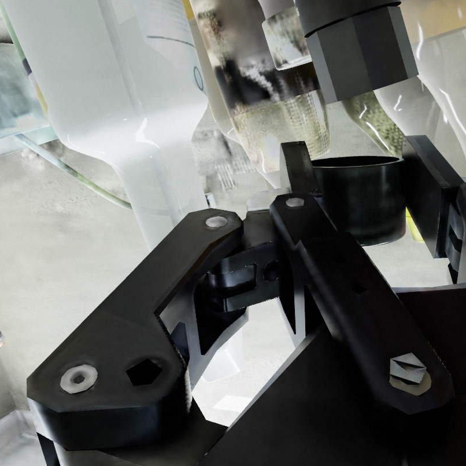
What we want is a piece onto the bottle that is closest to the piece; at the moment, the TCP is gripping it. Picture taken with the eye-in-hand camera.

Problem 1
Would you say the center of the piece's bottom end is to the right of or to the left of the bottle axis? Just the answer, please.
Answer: left
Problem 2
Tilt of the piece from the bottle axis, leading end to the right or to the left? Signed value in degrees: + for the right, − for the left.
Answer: 14
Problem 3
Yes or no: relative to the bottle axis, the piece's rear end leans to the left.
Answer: yes
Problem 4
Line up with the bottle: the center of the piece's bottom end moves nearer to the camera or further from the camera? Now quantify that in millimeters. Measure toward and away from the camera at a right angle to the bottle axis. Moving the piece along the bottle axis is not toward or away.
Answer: Hard to tell from this view: probably between 15.0 mm nearer and 16.0 mm further. I'd look again from closer, or from another side.
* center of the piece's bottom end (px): [350, 160]
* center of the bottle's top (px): [371, 90]
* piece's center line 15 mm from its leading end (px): [353, 207]
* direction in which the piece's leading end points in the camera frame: [-0.07, -0.99, -0.13]
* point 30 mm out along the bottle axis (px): [399, 184]
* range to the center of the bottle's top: 17.0 cm
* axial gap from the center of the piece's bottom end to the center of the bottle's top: 19.1 mm
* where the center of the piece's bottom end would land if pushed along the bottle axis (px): [332, 102]
